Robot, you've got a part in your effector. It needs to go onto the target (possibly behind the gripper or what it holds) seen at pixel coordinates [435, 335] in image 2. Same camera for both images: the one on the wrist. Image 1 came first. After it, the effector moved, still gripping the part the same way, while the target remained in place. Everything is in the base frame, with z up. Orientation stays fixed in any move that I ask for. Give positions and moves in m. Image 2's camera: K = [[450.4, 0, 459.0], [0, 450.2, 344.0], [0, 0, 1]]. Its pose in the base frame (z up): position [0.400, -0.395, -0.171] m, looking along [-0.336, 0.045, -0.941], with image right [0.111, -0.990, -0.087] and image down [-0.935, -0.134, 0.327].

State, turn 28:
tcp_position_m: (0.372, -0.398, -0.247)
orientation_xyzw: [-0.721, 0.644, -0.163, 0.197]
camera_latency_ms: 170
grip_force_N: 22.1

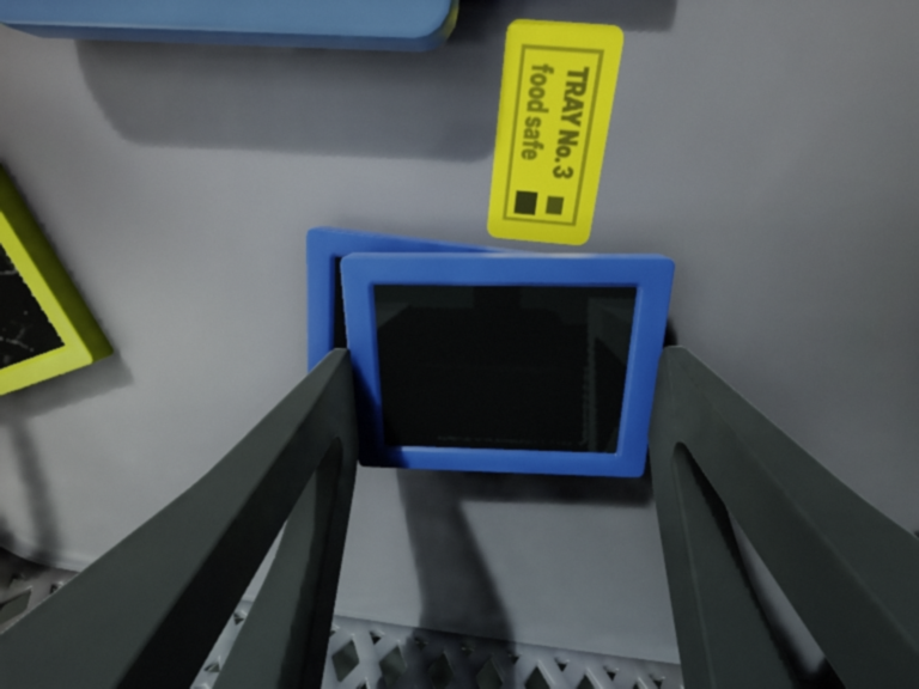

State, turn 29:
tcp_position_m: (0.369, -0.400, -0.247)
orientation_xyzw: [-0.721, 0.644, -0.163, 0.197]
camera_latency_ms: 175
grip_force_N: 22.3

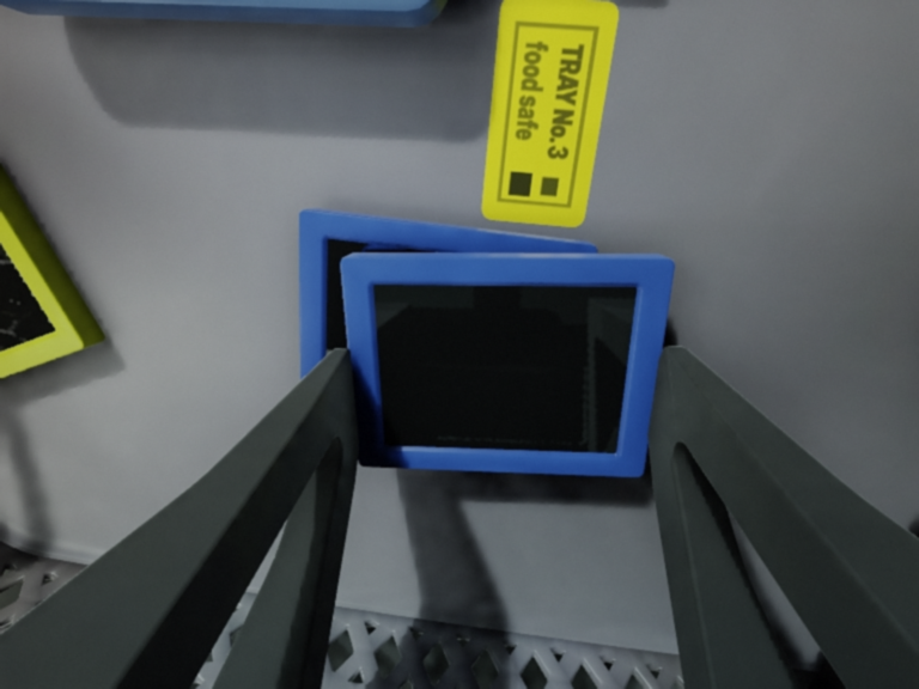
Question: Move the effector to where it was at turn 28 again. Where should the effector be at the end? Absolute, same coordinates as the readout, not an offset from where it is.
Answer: (0.372, -0.398, -0.247)
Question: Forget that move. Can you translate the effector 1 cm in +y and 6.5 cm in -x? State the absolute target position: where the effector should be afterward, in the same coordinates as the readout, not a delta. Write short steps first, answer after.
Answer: Now at (0.369, -0.400, -0.247)
Move by (-0.065, 0.010, 0.000)
x: 0.369 - 0.065 = 0.304
y: -0.400 + 0.010 = -0.390
z: -0.247 + 0.000 = -0.247
Final answer: (0.304, -0.390, -0.247)
